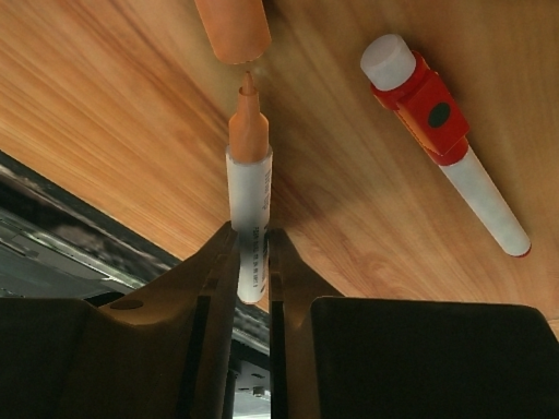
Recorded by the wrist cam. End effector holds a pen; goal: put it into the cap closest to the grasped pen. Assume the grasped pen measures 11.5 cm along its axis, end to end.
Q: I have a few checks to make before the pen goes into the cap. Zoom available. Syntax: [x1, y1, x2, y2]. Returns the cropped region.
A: [180, 0, 350, 170]
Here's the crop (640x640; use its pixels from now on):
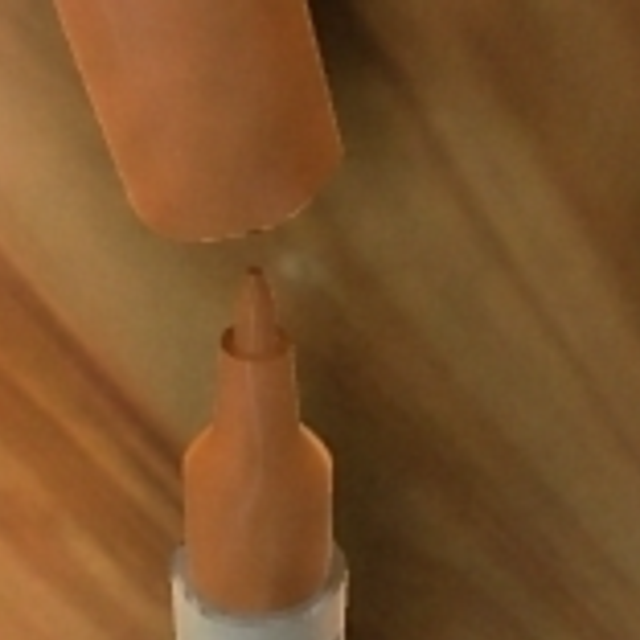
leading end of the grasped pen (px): x=255, y=270
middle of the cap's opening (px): x=237, y=179
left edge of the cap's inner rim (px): x=148, y=209
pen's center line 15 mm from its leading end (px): x=257, y=465
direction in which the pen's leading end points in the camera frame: [0.05, -0.60, -0.79]
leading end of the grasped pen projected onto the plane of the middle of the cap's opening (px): x=232, y=201
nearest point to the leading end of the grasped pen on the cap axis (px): x=259, y=248
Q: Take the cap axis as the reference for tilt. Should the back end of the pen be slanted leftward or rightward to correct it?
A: It should be slanted rightward.
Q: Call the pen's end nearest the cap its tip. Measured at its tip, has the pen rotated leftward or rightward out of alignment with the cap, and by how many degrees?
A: Rightward, 15°
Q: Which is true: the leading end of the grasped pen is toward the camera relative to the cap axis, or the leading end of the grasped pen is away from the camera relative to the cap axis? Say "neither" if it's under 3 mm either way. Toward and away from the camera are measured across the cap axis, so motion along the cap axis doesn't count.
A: neither
